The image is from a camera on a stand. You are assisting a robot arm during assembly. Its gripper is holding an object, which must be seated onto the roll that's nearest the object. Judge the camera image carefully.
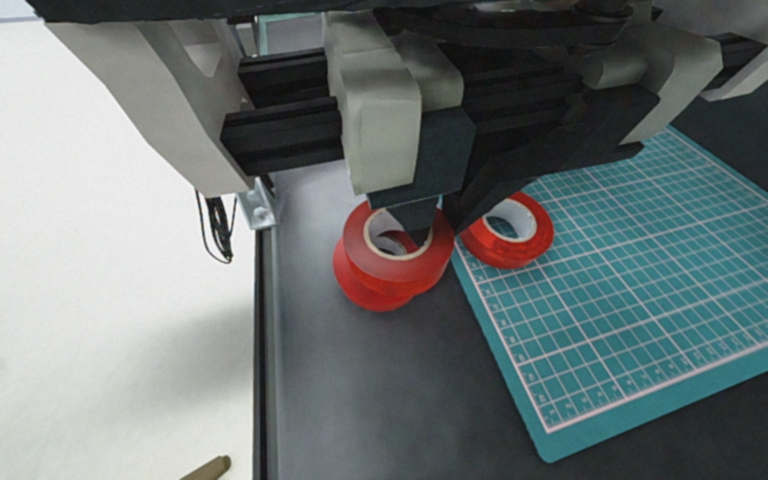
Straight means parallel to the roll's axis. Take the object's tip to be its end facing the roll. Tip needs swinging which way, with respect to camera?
Away from the camera.
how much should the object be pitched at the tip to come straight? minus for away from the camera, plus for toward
-7°
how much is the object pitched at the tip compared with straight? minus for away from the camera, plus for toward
+7°
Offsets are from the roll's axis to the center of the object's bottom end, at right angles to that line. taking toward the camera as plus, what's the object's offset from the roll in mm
-1.7 mm
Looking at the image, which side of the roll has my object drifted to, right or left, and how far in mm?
Right, 10.2 mm
